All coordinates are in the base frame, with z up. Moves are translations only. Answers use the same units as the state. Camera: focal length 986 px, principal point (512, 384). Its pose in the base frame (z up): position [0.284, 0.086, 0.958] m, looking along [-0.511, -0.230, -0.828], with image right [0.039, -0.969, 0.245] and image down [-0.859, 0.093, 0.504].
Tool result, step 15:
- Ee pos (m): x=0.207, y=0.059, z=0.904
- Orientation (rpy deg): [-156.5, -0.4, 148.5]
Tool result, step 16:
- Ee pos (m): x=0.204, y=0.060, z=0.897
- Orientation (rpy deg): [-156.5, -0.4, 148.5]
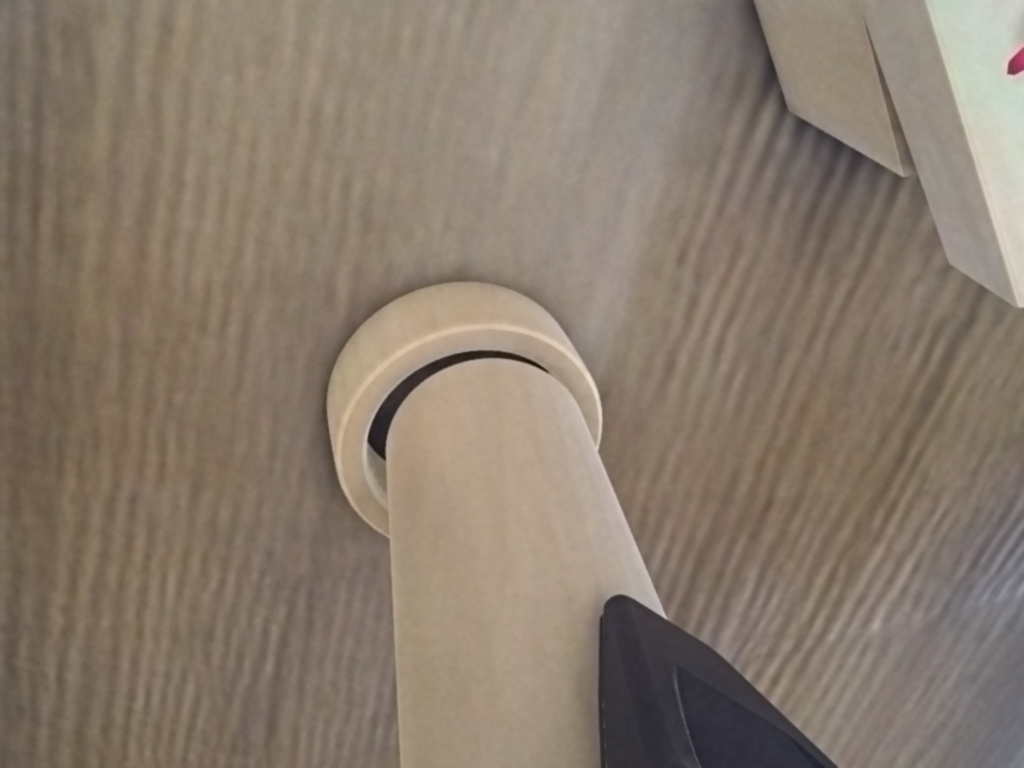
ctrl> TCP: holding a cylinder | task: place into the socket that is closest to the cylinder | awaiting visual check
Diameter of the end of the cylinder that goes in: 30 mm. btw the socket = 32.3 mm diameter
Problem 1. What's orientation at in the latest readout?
[-156.5, -0.4, 148.5]
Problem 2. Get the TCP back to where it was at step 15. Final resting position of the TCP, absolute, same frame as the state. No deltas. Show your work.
Now at x=0.204, y=0.060, z=0.897
Move by x=0.003, y=-0.001, z=0.007
x: 0.204 + 0.003 = 0.207
y: 0.060 - 0.001 = 0.059
z: 0.897 + 0.007 = 0.904
Final answer: x=0.207, y=0.059, z=0.904
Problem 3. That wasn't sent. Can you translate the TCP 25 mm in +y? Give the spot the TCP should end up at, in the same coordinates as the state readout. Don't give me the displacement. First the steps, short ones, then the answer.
Now at x=0.204, y=0.060, z=0.897
Move by x=0.000, y=0.025, z=0.000
x: 0.204 + 0.000 = 0.204
y: 0.060 + 0.025 = 0.085
z: 0.897 + 0.000 = 0.897
Final answer: x=0.204, y=0.085, z=0.897
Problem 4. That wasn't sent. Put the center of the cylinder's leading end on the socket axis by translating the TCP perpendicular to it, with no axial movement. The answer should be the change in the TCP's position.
x=-0.003, y=0.001, z=0.000
